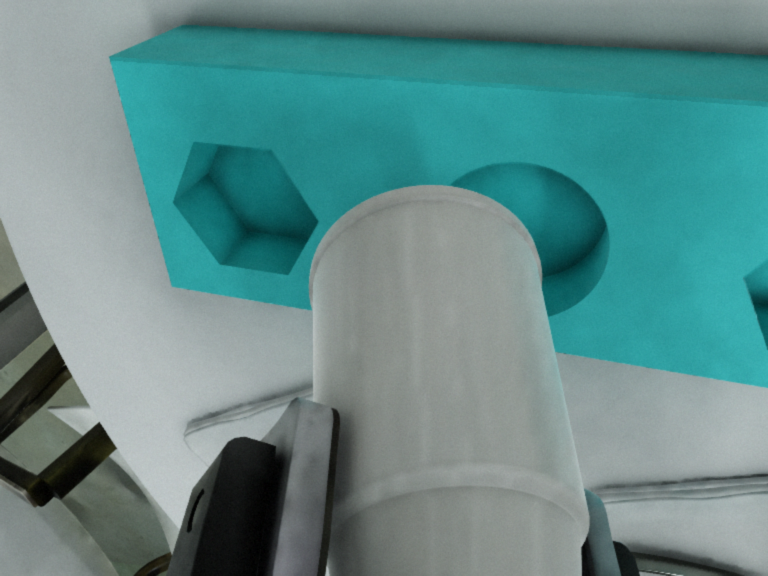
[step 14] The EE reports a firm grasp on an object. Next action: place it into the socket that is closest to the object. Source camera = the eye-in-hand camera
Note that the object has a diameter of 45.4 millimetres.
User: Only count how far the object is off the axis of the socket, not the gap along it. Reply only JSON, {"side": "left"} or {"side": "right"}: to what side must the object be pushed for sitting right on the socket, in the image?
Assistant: {"side": "right"}
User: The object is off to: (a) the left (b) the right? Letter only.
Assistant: a
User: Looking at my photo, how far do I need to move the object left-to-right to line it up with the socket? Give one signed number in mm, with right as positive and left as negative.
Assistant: +16.4 mm
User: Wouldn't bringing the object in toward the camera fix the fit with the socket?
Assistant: No
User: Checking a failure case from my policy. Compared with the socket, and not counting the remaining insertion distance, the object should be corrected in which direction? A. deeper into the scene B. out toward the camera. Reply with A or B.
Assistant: A
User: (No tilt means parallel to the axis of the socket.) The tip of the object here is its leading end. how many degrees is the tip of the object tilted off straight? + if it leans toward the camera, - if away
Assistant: +2°
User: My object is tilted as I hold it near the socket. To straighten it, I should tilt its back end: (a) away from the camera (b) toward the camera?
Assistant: b
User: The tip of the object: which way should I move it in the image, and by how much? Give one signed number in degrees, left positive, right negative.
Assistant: -18°
